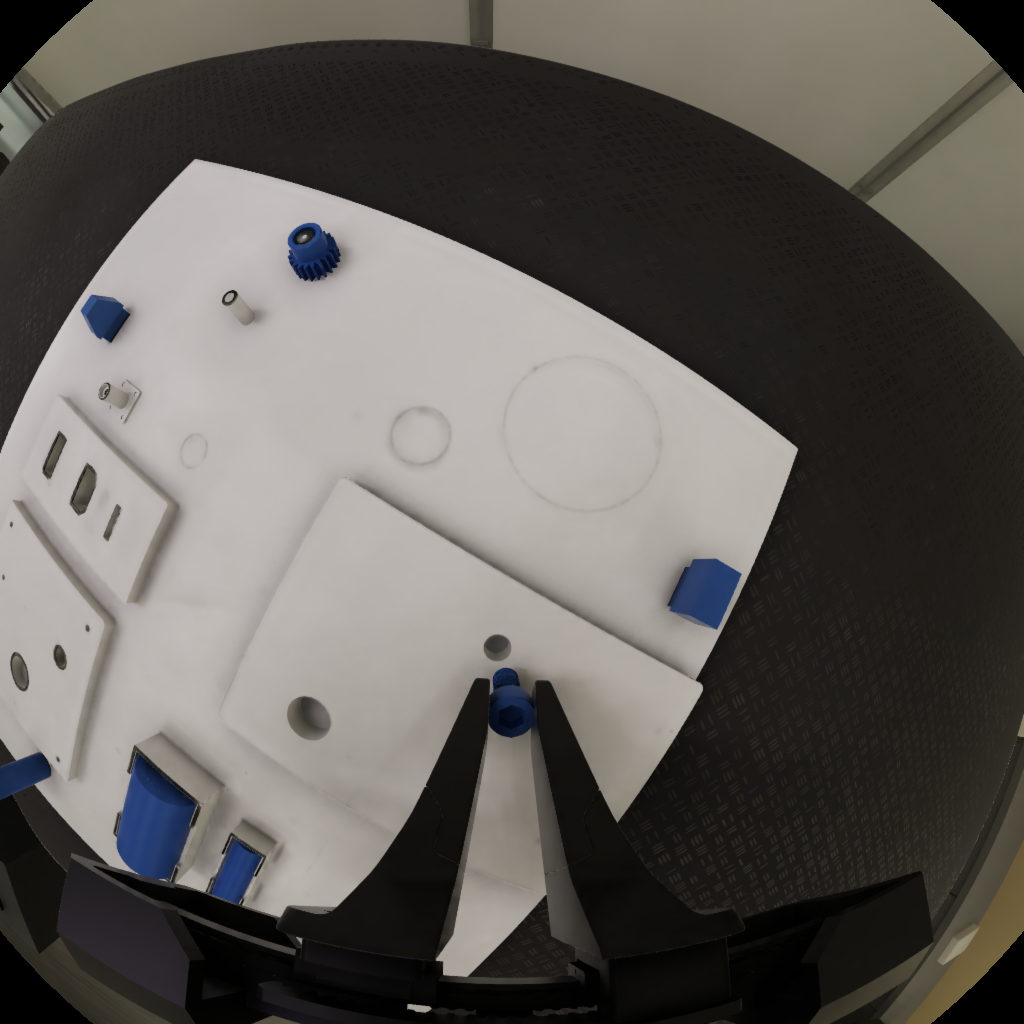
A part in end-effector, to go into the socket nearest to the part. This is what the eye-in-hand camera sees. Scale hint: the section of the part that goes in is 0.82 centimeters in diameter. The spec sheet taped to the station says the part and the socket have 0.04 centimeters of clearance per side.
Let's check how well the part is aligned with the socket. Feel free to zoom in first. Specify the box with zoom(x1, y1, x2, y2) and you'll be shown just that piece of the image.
zoom(460, 630, 580, 750)
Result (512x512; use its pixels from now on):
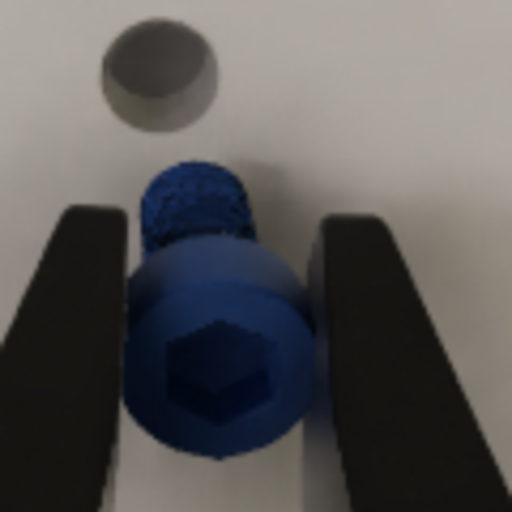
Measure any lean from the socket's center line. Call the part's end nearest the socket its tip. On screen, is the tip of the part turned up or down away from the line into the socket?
up
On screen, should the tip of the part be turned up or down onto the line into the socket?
down
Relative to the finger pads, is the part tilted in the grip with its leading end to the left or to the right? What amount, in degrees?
2° left
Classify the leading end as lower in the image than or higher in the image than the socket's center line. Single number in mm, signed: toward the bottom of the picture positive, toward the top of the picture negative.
+9.1
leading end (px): x=194, y=208
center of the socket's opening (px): x=159, y=76
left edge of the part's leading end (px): x=138, y=208
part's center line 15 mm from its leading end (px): x=206, y=289
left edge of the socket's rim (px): x=101, y=76
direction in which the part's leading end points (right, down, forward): [-0.07, -0.02, 1.00]
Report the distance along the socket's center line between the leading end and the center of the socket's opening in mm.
Can't tell exactly from nearly end-on: about 2 to 18 mm. A side view would help.
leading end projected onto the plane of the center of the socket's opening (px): x=190, y=189
